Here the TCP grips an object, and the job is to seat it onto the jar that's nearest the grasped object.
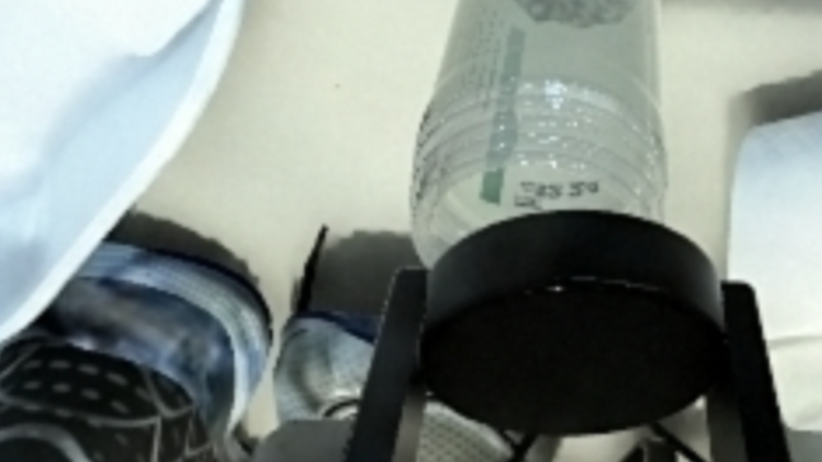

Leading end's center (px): (573, 298)
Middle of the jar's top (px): (533, 243)
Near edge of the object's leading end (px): (584, 208)
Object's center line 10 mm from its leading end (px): (573, 352)
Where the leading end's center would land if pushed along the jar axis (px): (576, 257)
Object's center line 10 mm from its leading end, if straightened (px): (570, 350)
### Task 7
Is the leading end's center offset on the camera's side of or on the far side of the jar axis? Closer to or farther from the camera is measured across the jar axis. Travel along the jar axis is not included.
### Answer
Far side
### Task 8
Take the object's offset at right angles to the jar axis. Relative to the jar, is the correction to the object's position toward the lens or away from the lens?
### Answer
Toward the lens
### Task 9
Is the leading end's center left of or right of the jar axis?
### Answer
Right
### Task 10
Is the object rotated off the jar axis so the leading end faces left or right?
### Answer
Left
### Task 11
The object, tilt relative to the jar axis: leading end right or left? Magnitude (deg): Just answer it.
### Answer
Left, 3.4 degrees
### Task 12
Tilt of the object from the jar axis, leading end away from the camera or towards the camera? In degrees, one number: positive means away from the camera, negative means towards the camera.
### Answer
-4.0
